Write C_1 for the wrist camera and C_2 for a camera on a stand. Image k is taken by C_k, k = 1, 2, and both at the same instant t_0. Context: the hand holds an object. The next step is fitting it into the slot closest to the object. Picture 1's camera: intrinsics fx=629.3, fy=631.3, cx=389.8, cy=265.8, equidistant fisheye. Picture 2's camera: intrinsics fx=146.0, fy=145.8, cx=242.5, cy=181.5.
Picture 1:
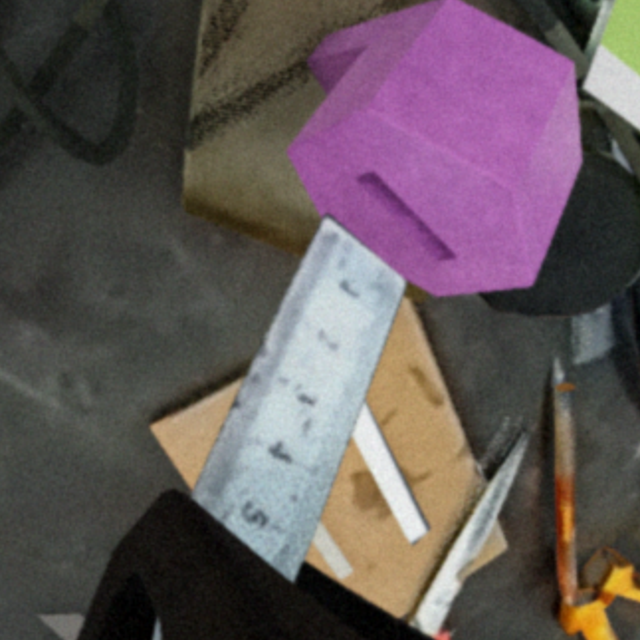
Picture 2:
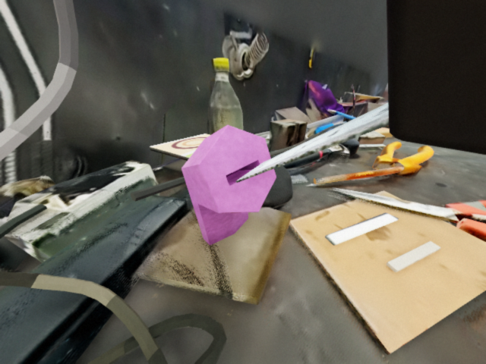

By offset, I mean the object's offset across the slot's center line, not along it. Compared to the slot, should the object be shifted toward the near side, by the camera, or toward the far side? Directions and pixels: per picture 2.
Toward the far side, 5 mm.
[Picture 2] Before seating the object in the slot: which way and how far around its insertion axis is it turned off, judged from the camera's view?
counterclockwise 6°
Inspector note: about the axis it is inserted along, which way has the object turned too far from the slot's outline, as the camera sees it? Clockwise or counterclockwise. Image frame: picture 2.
counterclockwise
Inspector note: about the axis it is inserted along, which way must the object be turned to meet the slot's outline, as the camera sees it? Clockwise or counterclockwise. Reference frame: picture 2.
clockwise
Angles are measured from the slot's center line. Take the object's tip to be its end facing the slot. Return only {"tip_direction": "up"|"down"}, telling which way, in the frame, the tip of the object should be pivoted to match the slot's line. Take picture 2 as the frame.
{"tip_direction": "up"}
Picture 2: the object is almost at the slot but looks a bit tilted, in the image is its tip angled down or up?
its tip is angled down.
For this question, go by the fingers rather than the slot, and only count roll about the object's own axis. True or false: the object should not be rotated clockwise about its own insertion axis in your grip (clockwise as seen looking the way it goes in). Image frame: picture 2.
False
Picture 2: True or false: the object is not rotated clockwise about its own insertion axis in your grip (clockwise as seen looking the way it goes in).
True
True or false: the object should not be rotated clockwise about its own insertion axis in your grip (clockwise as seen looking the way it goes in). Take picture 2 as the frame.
False
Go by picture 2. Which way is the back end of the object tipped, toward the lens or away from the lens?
Toward the lens
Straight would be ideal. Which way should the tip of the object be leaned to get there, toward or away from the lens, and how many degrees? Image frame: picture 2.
Toward the lens, 4°
